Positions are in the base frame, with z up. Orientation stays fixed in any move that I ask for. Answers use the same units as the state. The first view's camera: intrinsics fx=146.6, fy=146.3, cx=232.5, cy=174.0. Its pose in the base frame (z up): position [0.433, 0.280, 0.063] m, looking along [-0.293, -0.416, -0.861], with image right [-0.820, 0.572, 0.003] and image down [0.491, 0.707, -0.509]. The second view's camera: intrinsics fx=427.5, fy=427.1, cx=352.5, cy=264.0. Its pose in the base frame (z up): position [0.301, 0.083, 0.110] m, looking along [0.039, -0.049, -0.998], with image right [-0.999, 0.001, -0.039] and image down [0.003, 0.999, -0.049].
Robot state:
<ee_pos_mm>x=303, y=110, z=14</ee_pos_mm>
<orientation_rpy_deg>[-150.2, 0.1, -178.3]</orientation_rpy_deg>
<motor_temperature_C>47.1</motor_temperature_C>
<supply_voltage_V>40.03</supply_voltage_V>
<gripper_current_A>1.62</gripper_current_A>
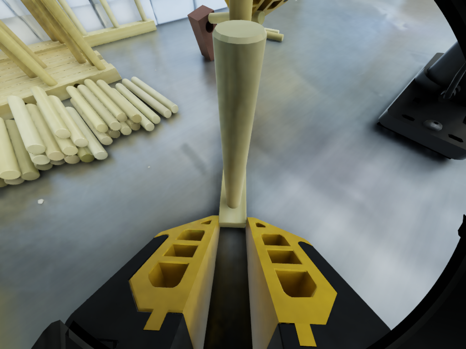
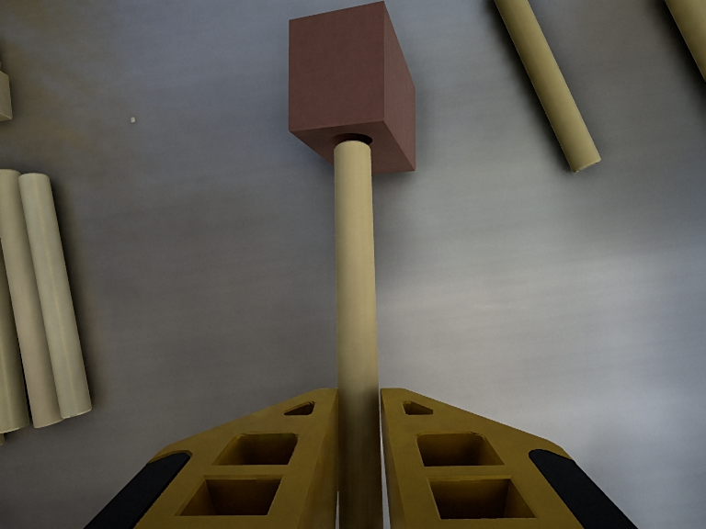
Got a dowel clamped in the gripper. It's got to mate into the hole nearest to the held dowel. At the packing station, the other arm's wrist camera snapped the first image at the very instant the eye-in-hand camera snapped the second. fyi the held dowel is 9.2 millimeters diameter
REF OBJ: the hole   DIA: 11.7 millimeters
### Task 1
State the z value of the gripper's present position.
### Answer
14 mm
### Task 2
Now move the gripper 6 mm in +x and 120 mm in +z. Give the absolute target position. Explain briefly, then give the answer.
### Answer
Now at x=303, y=110, z=14
Move by x=6, y=0, z=120
x: 303 + 6 = 309
y: 110 + 0 = 110
z: 14 + 120 = 134
Final answer: x=309, y=110, z=134
